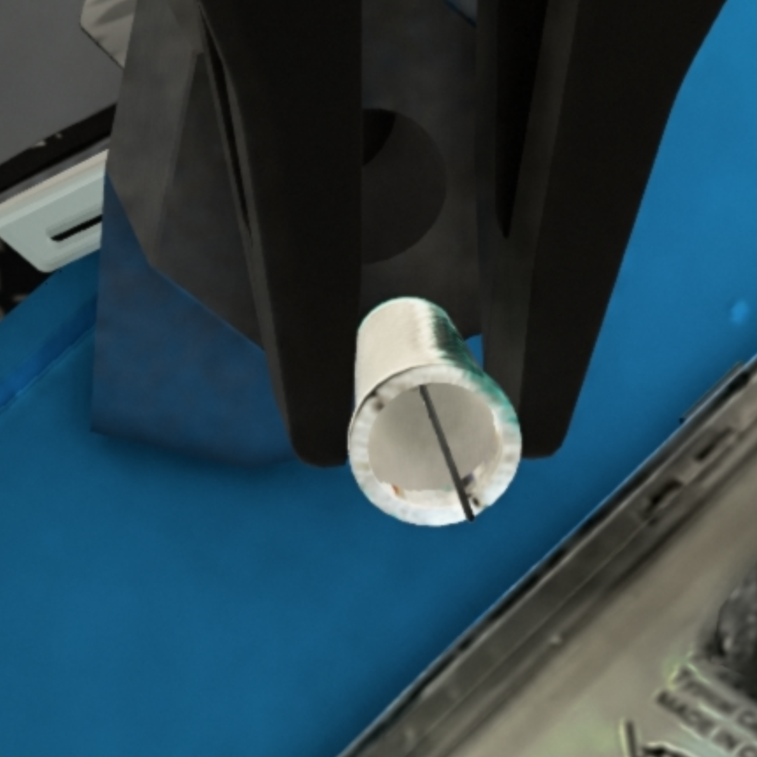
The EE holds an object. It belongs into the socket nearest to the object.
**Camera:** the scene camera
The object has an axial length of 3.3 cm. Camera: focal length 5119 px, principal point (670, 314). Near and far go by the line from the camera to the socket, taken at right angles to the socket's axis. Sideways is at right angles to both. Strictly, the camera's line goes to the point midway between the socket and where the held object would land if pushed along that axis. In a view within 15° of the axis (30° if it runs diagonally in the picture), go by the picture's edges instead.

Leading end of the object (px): (405, 343)
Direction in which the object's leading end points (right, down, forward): [-0.15, -0.32, 0.93]
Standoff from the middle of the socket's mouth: 17.7 mm
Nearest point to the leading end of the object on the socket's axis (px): (411, 263)
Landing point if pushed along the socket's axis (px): (360, 264)
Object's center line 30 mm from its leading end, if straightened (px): (492, 494)
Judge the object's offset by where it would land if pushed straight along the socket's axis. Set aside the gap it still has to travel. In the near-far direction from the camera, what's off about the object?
It's too far from the camera.
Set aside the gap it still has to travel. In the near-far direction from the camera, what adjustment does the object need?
Move it nearer the camera.
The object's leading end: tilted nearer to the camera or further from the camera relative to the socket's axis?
Further
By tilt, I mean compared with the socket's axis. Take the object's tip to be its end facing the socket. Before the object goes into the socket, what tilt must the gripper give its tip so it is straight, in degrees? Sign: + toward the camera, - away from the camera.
+3°
